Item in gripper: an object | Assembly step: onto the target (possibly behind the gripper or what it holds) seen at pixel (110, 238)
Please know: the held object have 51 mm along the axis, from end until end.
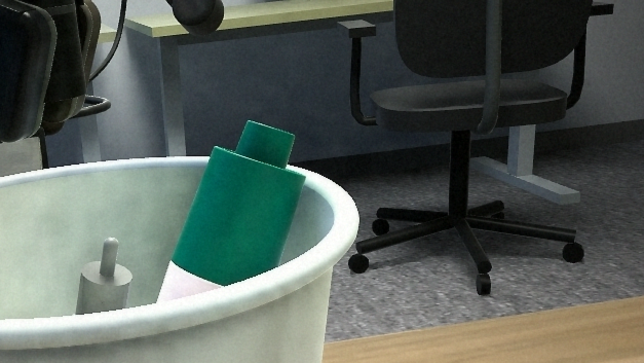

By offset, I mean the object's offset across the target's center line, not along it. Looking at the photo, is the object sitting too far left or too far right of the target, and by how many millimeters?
Too far left, 7.2 mm

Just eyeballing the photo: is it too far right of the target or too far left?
It's too far left.

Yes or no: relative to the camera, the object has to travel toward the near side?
Yes

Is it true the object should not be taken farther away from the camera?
Yes

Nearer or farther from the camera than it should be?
farther
